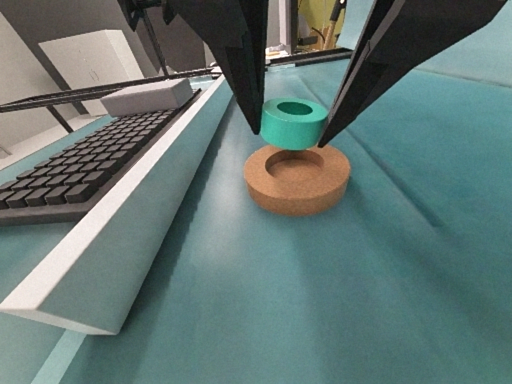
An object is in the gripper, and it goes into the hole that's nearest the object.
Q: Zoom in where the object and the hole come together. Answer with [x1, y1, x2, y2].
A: [250, 90, 370, 210]
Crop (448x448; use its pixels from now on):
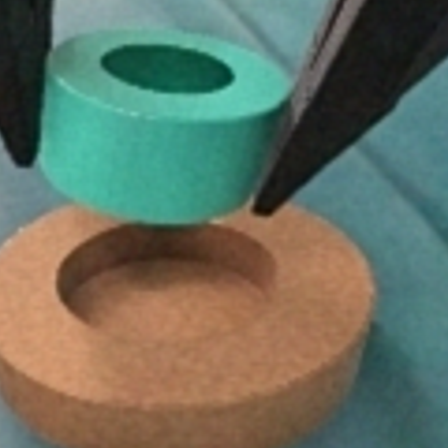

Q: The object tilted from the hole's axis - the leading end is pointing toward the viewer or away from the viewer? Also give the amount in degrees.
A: 2 deg away

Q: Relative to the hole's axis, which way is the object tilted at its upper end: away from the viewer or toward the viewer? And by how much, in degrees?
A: 2 deg toward

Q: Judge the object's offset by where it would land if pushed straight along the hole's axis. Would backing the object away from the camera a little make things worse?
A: Yes

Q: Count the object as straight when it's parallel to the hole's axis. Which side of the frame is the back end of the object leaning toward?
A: Right

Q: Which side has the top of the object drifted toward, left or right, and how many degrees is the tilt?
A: Right, 11°

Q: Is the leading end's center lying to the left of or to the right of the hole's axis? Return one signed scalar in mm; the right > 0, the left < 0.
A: -3

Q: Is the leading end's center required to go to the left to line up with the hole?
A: No
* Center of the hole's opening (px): (163, 272)
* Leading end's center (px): (146, 166)
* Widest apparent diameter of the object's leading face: 220 px
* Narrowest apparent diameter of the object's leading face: 102 px
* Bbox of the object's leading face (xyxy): [39, 119, 255, 226]
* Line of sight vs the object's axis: 64 deg
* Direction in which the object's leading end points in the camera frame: [-0.06, 0.70, 0.71]
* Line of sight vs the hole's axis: 57 deg
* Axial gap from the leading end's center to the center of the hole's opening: 21 mm
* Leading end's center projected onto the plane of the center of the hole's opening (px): (147, 259)
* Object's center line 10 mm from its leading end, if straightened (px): (146, 116)
